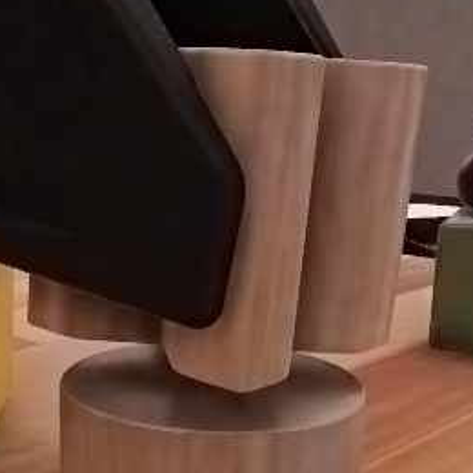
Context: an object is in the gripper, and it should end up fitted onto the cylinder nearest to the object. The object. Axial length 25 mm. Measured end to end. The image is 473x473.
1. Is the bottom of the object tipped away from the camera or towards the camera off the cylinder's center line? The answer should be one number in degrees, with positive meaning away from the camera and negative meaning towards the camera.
1
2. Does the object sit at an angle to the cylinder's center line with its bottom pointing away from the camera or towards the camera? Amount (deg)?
away, 1 degree
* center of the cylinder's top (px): (210, 378)
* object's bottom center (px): (209, 333)
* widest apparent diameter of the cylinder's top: 308 px
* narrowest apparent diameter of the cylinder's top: 91 px
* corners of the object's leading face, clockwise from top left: (20, 323), (186, 290), (394, 343), (242, 396)
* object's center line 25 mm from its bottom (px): (235, 53)
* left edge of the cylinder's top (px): (59, 372)
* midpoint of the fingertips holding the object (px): (321, 233)
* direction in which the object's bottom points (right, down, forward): [-0.07, 0.96, 0.26]
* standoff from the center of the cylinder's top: 4.2 mm
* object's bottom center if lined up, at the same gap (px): (212, 334)
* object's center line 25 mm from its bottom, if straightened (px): (218, 52)
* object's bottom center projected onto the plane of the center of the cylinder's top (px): (207, 377)
